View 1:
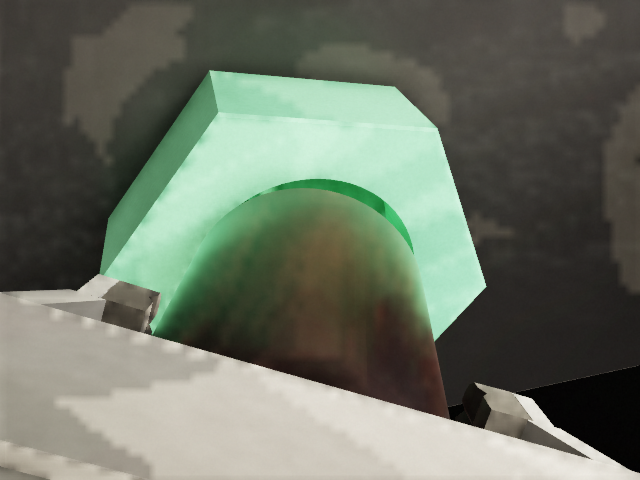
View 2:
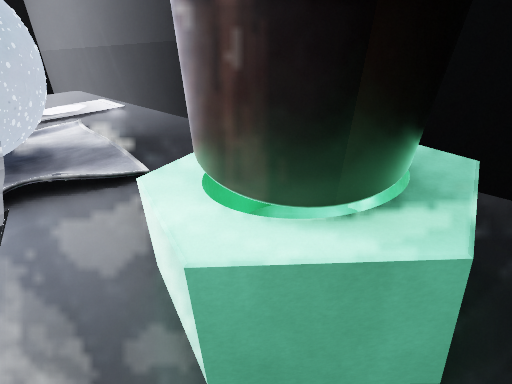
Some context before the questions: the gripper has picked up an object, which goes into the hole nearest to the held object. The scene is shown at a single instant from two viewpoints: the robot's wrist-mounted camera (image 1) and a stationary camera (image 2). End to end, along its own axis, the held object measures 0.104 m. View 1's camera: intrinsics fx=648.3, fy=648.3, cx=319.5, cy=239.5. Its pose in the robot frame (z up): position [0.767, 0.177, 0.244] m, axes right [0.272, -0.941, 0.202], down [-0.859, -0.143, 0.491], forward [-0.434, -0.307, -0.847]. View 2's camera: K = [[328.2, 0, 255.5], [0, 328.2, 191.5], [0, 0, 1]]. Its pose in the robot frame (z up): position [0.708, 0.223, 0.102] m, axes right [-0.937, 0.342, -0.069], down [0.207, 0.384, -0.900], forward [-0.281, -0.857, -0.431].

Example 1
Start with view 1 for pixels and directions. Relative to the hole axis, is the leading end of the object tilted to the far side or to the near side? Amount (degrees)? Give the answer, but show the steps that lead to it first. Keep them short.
Leading end at (304, 302)
30 mm back along its center line: (297, 350)
If it were straight, that would be at (322, 358)
The difference has a component of 12.3 px to the near side
At about 2.5 px/mm, that's 12.3 / 2.5 = 4.9 mm
Its rear end leans asin(4.9 / 30) = 9° that way, so its leading end points to the far side
=> far side, 9°
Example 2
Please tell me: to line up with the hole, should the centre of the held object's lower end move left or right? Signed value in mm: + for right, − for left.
2.5
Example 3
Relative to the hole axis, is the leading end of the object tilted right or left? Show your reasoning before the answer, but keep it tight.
Leading end at (304, 302)
30 mm back along its center line: (297, 350)
If it were straight, that would be at (322, 358)
The difference has a component of 21.4 px left
At about 3.29 px/mm, that's 21.4 / 3.29 = 6.5 mm
Its rear end leans asin(6.5 / 30) = 13° that way, so its leading end points right
=> right
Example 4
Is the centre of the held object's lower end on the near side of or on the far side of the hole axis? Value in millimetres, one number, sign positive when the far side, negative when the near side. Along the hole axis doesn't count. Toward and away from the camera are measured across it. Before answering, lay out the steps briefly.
View 1: leading end at (304, 302), hole at (307, 285)
View 2: leading end at (300, 138), hole at (302, 169)
Let g be the gap along the axis, d the offset away from view 1's camera, and s the offset to the right in view 1
s ≈ -2.5 mm
In view 1 it looks 5.1 mm out along the axis: 0.58 g + 0.81 d + 0.01 s = 5.1
In view 2 it looks 12.2 mm out along the axis: 0.93 g + 0.31 d + 0.2 s = 12.2
Solving: g = 15.2 mm, d = -4.5 mm
=> -4.5
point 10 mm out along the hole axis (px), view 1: (312, 301)
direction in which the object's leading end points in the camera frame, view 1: [0.05, -0.41, 0.91]
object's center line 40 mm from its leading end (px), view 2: (311, 28)
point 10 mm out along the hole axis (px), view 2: (302, 146)
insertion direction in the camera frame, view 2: [0.07, 0.90, 0.43]
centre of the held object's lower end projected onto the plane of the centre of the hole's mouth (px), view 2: (301, 173)
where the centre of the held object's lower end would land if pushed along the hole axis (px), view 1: (297, 278)
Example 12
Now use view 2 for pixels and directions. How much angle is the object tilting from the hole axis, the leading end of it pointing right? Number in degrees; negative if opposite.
-5
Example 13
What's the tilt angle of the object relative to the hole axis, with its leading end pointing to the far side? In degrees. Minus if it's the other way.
15
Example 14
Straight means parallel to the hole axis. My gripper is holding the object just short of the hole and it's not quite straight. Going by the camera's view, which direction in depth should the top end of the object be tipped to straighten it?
Away from the camera
